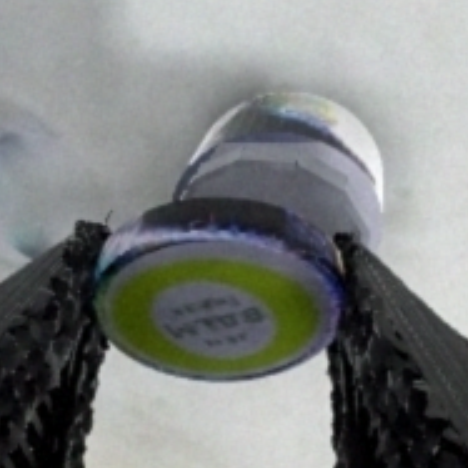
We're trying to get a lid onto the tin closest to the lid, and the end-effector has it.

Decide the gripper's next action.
Tilt the lid's back end 12° left and 4° towards the camera, pivoting on its leading end. Move the lid 6 mm right and 4 mm towards the camera. Then slide it straight on.

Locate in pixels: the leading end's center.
[218, 288]

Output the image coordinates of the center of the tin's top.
[268, 245]

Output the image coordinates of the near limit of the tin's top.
[295, 164]

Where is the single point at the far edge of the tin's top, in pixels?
[244, 311]

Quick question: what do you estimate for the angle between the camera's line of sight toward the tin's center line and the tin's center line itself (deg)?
40°

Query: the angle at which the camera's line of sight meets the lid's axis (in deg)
50°

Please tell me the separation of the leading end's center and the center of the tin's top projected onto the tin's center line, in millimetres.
10 mm

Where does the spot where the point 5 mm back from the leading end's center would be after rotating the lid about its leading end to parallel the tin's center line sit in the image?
[210, 308]

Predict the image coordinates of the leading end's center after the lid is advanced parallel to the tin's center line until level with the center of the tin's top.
[232, 250]

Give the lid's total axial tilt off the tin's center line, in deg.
13°
